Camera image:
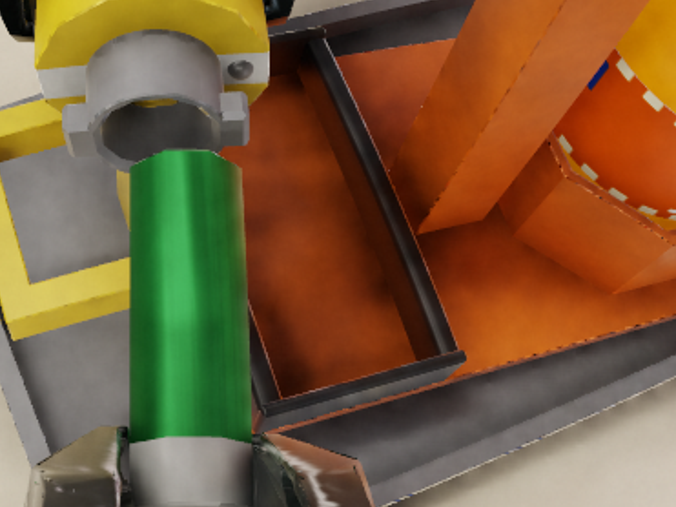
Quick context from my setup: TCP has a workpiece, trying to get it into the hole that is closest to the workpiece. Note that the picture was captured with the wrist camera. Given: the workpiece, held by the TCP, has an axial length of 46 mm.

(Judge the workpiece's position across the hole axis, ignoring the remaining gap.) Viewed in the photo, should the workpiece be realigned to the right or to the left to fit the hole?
Left

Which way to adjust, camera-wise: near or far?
Far.

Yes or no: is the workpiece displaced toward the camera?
Yes

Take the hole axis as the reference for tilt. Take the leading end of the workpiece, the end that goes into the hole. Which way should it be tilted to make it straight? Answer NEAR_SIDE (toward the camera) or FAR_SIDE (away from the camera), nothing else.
FAR_SIDE

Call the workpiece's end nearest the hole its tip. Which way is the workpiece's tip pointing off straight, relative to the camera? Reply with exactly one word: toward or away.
toward

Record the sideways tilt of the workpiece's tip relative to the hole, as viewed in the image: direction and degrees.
Right, 2°
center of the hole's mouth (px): [156, 138]
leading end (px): [184, 172]
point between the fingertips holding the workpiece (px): [188, 453]
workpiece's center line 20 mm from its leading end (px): [188, 318]
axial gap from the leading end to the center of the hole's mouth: 11 mm
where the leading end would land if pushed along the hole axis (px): [180, 108]
